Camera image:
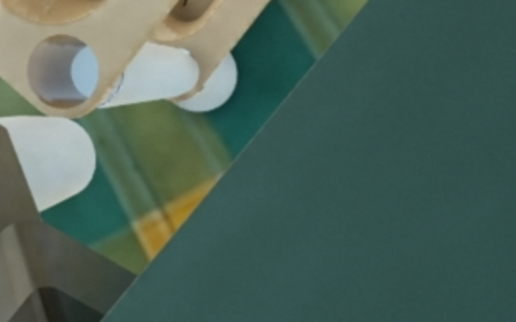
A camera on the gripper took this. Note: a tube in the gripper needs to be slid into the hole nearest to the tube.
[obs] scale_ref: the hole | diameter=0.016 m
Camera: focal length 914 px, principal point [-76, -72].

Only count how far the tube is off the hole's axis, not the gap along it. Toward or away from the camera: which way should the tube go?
Away from the camera
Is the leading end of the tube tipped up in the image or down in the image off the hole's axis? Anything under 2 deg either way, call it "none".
none
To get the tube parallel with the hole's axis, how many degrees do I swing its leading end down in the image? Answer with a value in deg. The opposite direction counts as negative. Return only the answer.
0
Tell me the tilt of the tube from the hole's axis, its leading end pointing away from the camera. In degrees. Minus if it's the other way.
-5
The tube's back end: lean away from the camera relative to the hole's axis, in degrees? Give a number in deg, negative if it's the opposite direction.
5
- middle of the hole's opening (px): [61, 71]
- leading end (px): [59, 156]
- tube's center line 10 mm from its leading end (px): [39, 161]
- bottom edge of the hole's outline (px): [66, 109]
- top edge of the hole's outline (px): [57, 34]
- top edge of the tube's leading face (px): [54, 116]
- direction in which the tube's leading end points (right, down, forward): [0.50, 0.13, 0.86]
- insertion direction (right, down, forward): [0.42, 0.15, 0.90]
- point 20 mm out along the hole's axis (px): [33, 70]
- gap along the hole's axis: 21.5 mm
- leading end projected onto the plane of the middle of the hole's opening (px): [87, 149]
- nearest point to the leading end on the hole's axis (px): [31, 69]
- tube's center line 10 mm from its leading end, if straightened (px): [43, 160]
